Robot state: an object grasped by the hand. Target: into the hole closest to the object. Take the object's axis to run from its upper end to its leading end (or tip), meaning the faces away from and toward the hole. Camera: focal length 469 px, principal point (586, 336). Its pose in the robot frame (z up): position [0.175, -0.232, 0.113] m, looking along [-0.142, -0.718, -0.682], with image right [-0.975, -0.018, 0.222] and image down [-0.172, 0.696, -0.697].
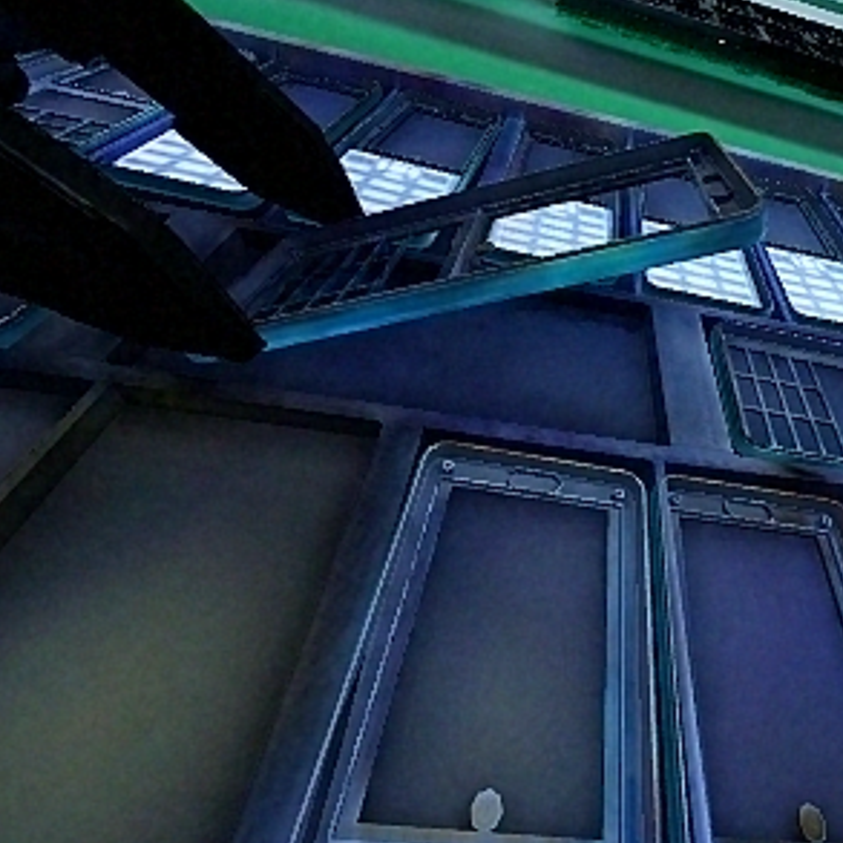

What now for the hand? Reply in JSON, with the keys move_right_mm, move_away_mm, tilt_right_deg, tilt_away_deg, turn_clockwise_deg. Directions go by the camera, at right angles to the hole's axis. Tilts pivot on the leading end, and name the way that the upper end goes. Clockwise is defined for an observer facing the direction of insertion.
{"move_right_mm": -9.7, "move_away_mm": 4.3, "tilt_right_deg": 25, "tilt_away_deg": -12, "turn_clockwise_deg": 1}
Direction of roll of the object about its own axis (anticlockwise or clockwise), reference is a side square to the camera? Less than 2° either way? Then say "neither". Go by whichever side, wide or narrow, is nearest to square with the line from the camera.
Clockwise
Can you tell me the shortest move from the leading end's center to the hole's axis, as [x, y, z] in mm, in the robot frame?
[10.3, -2.4, 0.0]
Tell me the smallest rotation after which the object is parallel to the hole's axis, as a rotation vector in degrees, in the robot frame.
[-6, -27, 0]
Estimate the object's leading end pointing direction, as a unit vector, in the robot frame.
[-0.45, 0.10, -0.89]
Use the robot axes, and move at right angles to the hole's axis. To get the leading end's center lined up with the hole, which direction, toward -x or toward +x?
+x
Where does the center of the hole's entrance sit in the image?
(437, 326)
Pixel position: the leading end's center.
(476, 253)
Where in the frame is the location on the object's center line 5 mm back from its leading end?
(469, 235)
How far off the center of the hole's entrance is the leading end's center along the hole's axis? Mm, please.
31 mm
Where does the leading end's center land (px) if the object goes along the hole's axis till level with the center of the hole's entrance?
(470, 337)
